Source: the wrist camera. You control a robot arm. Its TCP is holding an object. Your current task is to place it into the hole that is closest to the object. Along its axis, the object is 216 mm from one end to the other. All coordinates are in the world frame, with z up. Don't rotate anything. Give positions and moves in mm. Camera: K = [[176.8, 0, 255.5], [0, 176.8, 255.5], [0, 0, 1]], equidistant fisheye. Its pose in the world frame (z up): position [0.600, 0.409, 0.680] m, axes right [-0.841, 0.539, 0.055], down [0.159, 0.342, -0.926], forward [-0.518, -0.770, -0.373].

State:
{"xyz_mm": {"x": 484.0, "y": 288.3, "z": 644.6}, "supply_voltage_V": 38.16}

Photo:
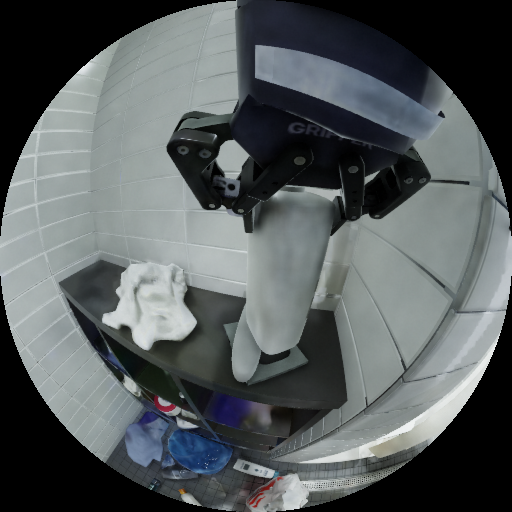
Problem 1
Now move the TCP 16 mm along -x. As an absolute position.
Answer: {"x": 468.0, "y": 288.3, "z": 644.6}
